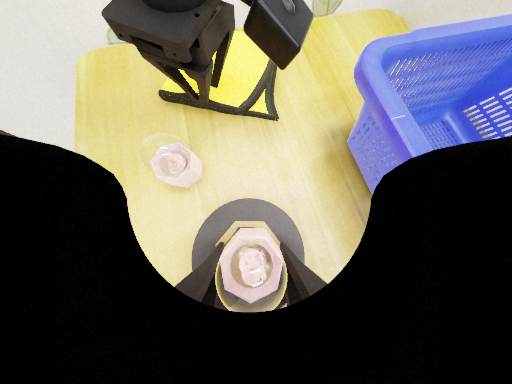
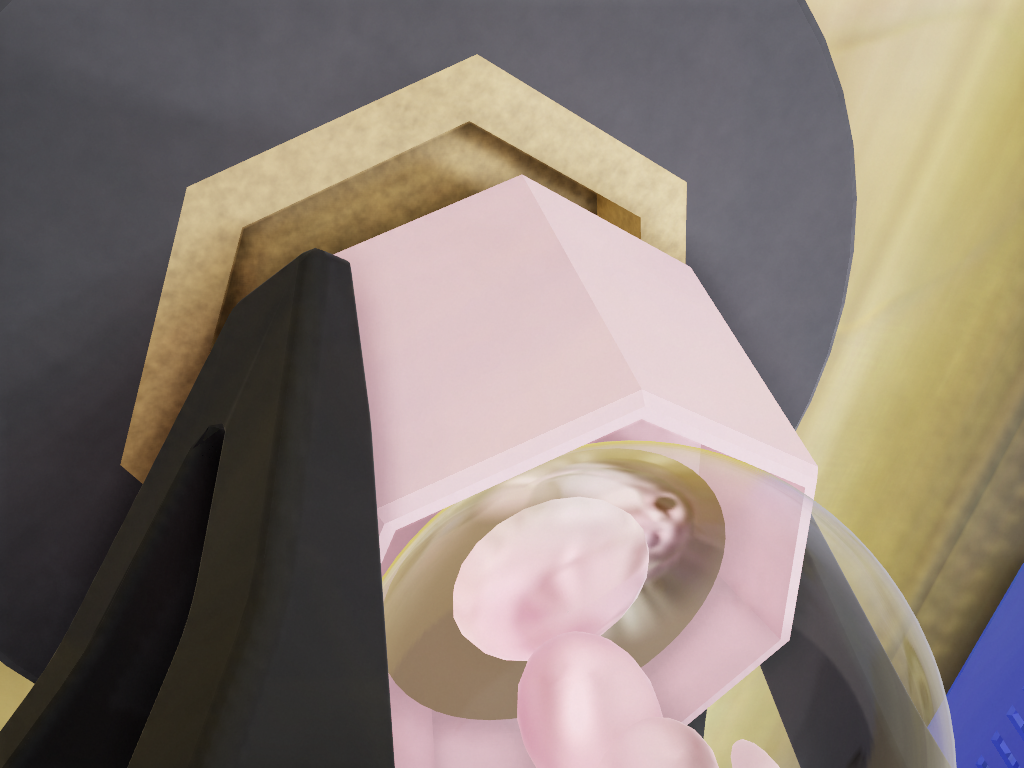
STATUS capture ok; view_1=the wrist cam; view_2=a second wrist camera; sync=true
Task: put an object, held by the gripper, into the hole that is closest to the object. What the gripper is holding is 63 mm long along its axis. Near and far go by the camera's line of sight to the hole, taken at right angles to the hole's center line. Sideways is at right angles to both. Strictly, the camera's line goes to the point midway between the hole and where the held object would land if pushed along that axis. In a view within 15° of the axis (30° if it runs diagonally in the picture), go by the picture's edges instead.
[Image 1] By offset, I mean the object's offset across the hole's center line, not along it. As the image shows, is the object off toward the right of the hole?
Yes
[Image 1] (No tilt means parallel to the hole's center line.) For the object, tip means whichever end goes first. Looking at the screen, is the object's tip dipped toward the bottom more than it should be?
No
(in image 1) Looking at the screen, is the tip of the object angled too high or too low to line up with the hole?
Too high
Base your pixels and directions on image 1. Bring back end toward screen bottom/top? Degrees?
Toward screen top, 6°
